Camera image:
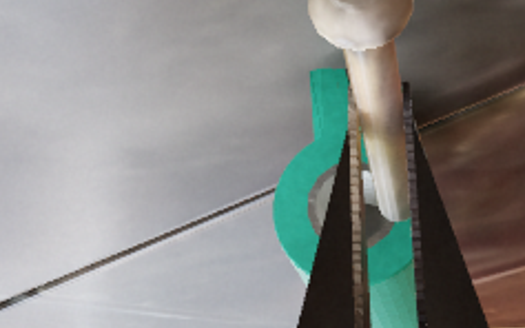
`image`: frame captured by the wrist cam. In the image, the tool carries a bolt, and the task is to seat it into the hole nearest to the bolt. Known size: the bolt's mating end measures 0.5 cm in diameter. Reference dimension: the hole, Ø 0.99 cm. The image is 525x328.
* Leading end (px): (398, 204)
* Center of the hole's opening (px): (352, 205)
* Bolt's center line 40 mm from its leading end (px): (370, 55)
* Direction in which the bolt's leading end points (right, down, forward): [0.16, 0.47, 0.87]
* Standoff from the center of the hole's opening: 3.8 mm
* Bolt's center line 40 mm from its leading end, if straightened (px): (360, 78)
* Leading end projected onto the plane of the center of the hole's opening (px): (400, 213)
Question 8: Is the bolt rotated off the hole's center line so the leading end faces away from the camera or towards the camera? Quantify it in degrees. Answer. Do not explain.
Towards, 3°
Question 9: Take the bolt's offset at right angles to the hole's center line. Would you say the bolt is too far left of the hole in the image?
No
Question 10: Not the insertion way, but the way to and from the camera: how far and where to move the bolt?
3.2 mm farther from the camera
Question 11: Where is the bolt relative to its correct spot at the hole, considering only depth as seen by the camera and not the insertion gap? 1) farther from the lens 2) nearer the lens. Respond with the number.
2
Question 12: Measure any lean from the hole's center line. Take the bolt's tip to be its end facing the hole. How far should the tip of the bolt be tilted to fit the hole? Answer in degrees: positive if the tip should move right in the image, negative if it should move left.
+2°
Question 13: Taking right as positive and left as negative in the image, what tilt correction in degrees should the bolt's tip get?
2°
